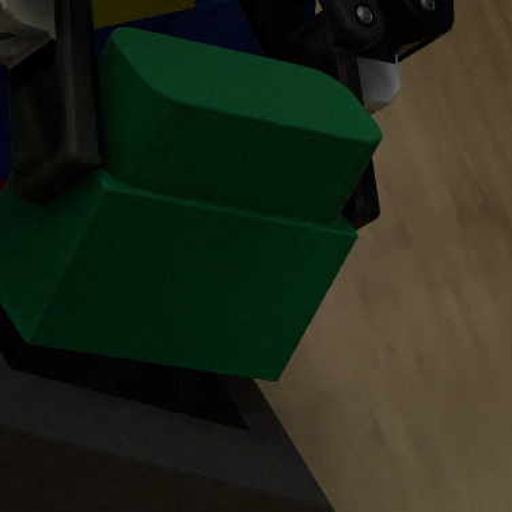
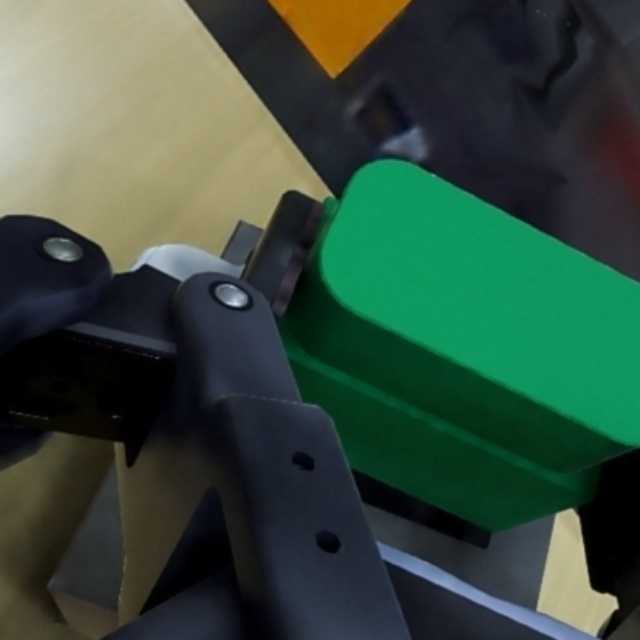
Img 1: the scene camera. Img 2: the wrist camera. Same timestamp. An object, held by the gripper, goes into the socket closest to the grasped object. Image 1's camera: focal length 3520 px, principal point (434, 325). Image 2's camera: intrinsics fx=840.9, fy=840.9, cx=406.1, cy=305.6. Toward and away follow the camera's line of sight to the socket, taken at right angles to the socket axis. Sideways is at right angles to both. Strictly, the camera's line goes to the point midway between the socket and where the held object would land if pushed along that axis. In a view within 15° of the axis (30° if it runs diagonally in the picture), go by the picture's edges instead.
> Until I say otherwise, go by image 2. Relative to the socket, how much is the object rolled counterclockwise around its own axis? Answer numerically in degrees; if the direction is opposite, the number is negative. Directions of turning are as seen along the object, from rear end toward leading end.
-1
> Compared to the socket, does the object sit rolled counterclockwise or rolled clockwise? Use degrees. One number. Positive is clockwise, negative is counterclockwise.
1
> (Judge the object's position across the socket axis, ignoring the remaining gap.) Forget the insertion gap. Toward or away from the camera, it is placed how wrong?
Too far away from the camera
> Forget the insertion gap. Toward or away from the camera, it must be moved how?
Toward the camera
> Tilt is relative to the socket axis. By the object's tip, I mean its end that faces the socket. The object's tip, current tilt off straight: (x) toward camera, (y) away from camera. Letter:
y
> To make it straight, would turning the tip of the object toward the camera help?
Yes
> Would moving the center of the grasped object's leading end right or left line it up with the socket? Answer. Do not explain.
left
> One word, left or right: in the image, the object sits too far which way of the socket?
right
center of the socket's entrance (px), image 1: (104, 349)
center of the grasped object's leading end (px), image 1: (125, 318)
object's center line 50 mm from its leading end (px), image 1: (231, 118)
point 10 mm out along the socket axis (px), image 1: (130, 313)
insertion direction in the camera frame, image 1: [-0.57, 0.74, 0.35]
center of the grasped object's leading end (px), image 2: (388, 405)
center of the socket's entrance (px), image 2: (368, 425)
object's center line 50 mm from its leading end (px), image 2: (490, 319)
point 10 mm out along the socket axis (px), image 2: (379, 408)
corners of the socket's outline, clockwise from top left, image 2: (258, 309), (521, 414), (487, 550), (196, 438)
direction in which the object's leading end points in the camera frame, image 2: [-0.34, 0.38, 0.86]
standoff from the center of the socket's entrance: 9.4 mm
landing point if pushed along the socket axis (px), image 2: (377, 421)
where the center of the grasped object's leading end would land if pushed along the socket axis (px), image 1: (101, 352)
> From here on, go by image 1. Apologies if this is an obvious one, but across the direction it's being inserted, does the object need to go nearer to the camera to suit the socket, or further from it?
further
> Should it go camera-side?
No.
